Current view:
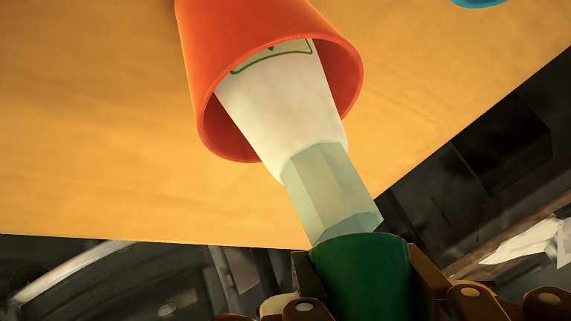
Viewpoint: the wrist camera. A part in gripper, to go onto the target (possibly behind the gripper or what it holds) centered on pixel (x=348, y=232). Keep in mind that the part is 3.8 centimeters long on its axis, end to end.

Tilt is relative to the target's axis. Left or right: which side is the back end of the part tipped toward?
Left

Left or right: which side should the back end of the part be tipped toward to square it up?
Right

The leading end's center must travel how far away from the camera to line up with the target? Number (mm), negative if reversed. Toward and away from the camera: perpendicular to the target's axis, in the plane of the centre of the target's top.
3

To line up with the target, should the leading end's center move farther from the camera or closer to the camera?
farther

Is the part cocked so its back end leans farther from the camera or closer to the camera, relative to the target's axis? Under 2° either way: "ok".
ok

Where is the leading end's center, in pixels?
(357, 247)

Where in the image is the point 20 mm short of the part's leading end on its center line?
(365, 305)

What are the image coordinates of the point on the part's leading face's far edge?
(363, 259)

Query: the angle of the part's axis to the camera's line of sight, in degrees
73.2°

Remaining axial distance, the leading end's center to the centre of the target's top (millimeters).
7 mm

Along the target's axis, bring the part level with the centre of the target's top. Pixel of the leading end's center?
(347, 229)

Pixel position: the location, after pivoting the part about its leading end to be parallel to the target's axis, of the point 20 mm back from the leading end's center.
(384, 300)

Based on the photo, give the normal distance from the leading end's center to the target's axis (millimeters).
3 mm
